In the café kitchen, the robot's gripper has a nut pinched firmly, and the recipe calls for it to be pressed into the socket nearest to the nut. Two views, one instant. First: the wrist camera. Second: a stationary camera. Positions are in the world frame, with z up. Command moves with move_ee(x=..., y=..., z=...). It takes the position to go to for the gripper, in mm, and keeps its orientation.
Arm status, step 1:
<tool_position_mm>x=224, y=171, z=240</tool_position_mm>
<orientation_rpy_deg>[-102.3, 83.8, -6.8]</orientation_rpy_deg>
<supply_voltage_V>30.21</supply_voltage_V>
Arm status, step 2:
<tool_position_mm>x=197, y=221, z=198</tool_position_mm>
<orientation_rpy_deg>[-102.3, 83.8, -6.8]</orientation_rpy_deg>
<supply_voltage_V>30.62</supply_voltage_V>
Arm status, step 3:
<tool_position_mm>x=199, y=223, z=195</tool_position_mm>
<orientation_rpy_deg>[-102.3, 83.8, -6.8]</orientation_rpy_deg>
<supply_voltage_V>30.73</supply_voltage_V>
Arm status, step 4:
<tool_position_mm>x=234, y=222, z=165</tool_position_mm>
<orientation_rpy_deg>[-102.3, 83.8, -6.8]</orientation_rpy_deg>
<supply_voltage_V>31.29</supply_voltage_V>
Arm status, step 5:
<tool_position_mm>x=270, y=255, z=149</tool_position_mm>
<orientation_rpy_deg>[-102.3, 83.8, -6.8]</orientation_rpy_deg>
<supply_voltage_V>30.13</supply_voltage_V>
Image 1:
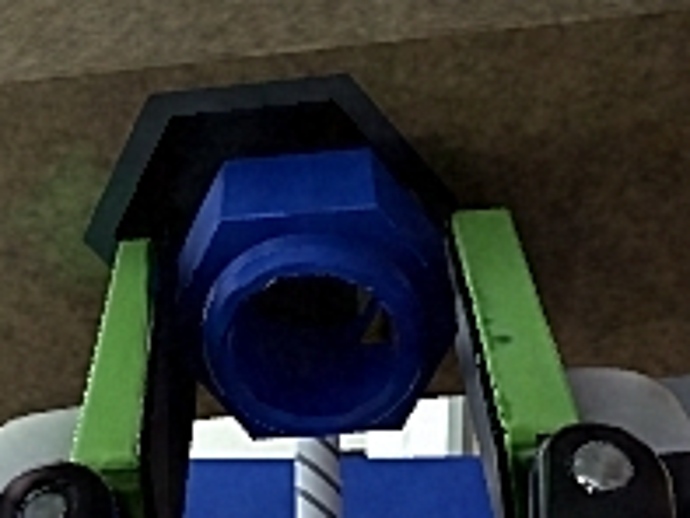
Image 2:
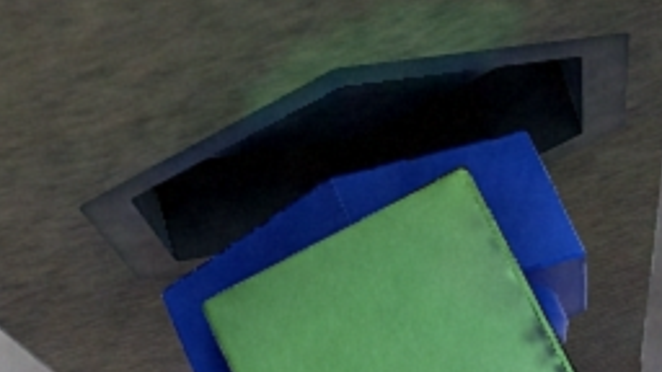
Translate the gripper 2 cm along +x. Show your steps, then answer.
Now at x=270, y=255, z=149
Move by x=20, y=0, z=0
x: 270 + 20 = 290
y: 255 + 0 = 255
z: 149 + 0 = 149
So: move_ee(x=290, y=255, z=149)
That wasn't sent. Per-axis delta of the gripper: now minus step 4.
x=36, y=33, z=-16
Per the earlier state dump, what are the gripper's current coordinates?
x=270, y=255, z=149
